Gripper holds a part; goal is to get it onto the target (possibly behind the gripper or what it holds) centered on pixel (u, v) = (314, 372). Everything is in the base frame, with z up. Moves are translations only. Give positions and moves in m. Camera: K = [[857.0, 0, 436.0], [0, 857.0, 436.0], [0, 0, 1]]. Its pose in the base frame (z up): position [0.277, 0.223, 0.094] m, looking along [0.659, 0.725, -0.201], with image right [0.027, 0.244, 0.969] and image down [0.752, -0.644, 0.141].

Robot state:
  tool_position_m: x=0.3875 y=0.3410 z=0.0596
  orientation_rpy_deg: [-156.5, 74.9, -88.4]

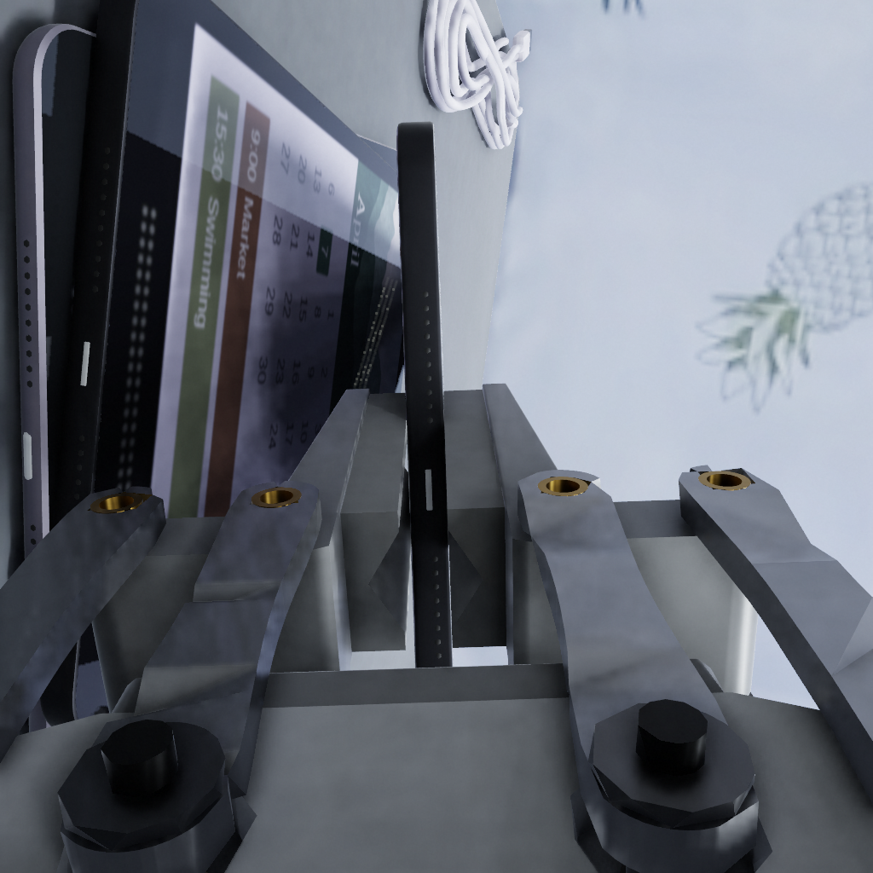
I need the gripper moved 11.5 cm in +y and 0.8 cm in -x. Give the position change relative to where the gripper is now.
x=-0.0080 y=0.1150 z=0.0000

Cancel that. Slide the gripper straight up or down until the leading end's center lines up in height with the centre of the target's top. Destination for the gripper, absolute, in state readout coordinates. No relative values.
x=0.3875 y=0.3410 z=0.0308

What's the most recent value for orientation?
[-156.5, 74.9, -88.4]
